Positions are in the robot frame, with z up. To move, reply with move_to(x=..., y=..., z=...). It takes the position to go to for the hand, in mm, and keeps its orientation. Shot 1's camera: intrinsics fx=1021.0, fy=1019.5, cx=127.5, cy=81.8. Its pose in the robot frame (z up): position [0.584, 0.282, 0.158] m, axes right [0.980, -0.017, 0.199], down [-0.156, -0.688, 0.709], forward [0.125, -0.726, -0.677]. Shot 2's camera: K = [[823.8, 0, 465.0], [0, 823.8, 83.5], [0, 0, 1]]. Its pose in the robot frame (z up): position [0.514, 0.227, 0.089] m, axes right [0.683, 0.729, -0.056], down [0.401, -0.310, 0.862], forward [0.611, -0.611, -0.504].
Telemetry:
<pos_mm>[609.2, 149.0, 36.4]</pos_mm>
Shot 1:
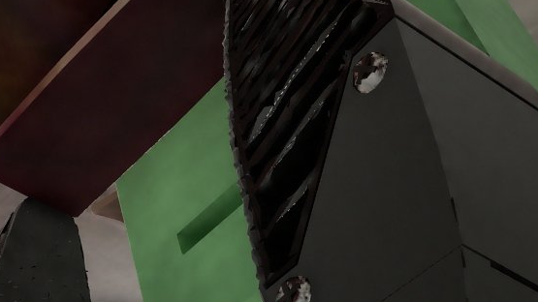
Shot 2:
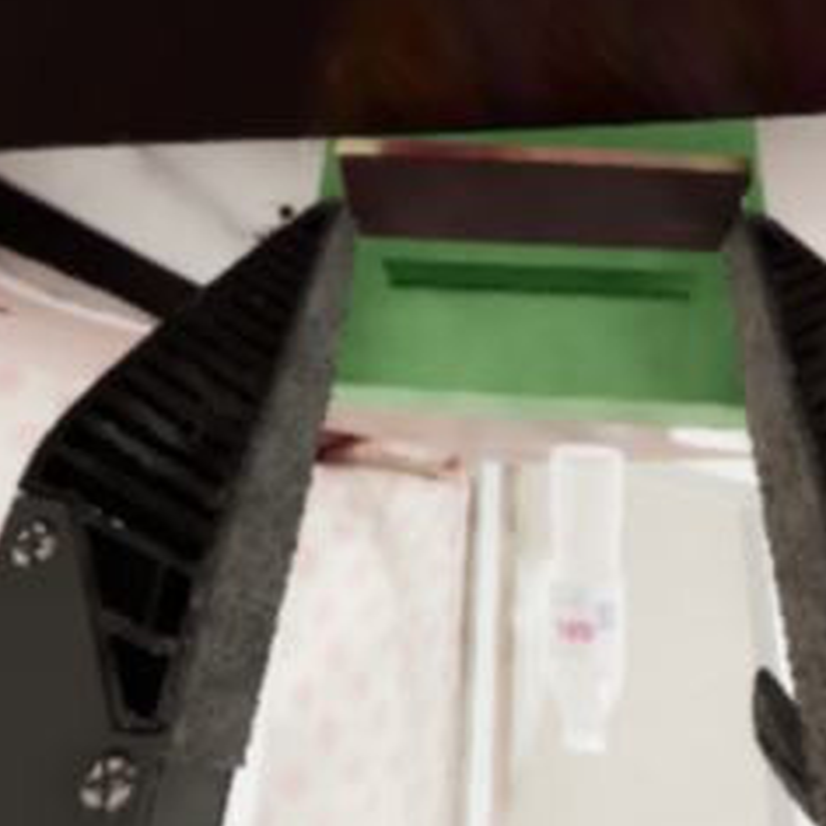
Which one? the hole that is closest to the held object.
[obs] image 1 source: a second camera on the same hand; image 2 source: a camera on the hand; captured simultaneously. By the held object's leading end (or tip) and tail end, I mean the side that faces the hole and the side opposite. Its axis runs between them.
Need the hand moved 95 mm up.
move_to(x=609.2, y=149.0, z=131.4)
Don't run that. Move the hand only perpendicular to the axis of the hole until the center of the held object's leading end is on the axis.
move_to(x=609.2, y=149.0, z=34.1)
